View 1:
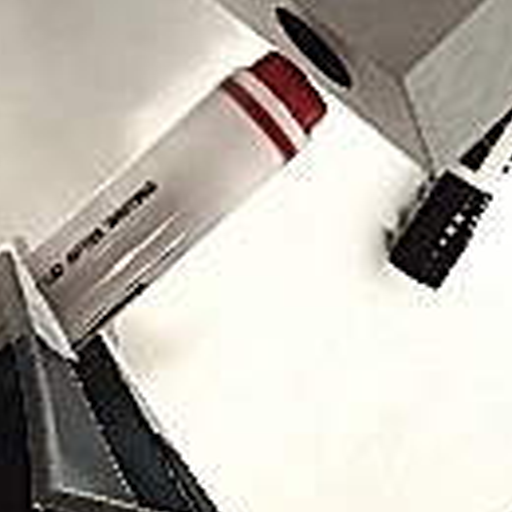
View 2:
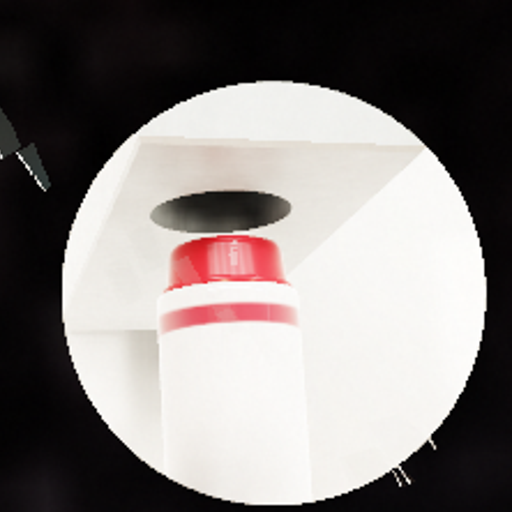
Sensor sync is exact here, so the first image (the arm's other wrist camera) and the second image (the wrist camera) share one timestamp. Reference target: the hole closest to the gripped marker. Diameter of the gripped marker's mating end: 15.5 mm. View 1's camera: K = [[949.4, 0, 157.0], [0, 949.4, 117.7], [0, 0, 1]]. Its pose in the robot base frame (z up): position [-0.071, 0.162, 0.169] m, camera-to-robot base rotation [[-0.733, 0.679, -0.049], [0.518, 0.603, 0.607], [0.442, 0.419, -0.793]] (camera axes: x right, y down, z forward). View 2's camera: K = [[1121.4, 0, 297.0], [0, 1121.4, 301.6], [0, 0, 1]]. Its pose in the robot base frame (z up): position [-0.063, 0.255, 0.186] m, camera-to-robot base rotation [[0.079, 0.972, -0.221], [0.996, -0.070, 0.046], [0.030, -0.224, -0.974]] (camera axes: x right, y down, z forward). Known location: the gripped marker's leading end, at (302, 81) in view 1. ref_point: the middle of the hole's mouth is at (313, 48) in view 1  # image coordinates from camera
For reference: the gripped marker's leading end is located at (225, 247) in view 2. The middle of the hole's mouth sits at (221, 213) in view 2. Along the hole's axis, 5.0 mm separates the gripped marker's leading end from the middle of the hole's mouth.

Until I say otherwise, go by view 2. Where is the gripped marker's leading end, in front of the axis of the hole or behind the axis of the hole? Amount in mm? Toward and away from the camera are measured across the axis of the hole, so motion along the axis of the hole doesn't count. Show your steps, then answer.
View 2: leading end at (225, 247), hole at (221, 213)
View 1: leading end at (302, 81), hole at (313, 48)
Let g be the gap along the axis, d the offset away from view 2's camera, and s the offset to the right in view 2
s ≈ 0.2 mm
In view 2 it looks 3.7 mm out along the axis: 0.95 g + 0.3 d = 3.7
In view 1 it looks 2.4 mm across the axis (down is positive): -0.66 d + 0.75 s = 2.4
Solving: g = 5.0 mm, d = -3.4 mm
Answer: In front, 3.4 mm

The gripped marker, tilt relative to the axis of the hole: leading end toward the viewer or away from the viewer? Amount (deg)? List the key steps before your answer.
If it were straight, the gripped marker would be seen about 74° from end-on
It's seen about 75° from end-on
Its rear end leans 75 - 74 = 1° away from the viewer, so its leading end points toward the viewer
Answer: Toward, 1°
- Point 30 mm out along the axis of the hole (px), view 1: (164, 186)
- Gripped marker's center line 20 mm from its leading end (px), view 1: (199, 173)
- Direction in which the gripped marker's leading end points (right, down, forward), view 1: [0.75, -0.66, 0.04]
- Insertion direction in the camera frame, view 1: [0.73, -0.68, 0.05]
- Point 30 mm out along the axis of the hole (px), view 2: (238, 477)
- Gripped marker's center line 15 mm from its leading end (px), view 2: (233, 381)
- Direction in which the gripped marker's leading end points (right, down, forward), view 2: [-0.07, -0.98, 0.20]
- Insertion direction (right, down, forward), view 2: [-0.08, -0.97, 0.22]
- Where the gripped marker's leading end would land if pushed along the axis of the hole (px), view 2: (222, 203)
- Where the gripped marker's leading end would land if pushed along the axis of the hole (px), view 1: (327, 57)

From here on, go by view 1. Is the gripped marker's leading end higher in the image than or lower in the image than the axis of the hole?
Lower
